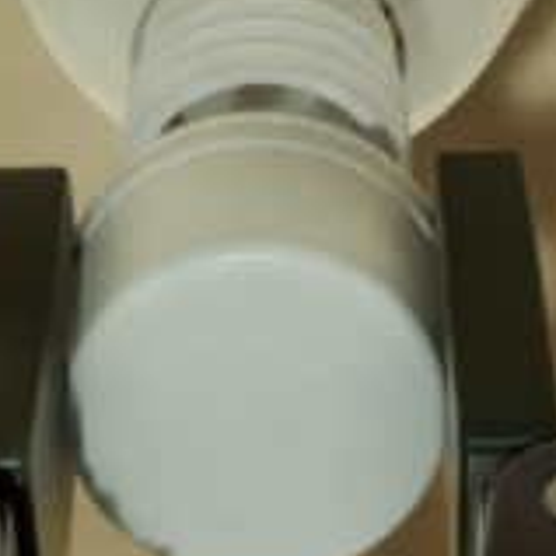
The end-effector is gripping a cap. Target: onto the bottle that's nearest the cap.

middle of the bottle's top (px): (264, 185)
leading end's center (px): (260, 288)
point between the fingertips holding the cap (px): (259, 251)
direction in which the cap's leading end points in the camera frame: [-0.02, -0.39, 0.92]
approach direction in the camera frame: [-0.02, -0.56, 0.83]
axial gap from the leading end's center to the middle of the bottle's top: 15.2 mm
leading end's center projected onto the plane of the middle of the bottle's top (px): (264, 186)
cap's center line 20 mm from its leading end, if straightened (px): (256, 444)

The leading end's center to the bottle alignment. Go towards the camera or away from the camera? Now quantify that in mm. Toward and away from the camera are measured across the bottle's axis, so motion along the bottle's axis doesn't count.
towards, 0.1 mm

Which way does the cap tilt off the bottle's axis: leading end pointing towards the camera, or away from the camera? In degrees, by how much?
away, 11°
